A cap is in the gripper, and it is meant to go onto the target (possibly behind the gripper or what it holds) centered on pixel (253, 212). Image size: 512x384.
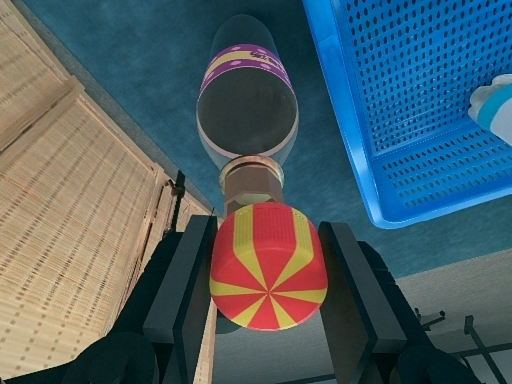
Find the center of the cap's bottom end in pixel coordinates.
(266, 247)
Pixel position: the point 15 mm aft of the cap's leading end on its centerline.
(268, 283)
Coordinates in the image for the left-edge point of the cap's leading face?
(215, 250)
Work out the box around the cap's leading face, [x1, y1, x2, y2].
[215, 201, 318, 287]
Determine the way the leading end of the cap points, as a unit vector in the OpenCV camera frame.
[0.01, -0.41, 0.91]
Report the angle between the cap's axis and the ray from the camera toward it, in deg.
36°
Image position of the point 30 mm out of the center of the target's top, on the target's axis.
(257, 280)
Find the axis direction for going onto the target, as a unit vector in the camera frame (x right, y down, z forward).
[-0.05, -0.69, 0.72]
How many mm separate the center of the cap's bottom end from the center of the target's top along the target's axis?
26.2 mm
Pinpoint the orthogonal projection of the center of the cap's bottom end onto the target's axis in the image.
(256, 270)
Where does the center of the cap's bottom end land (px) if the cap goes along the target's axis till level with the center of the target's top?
(261, 189)
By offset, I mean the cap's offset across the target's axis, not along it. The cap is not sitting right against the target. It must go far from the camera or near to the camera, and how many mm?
Far from the camera, by 12.8 mm.
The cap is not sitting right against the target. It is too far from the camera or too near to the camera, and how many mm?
Too near to the camera, by 12.8 mm.
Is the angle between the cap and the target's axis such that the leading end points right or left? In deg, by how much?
right, 2°
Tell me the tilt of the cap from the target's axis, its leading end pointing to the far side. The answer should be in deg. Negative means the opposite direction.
20
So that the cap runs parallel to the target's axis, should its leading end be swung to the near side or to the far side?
near side
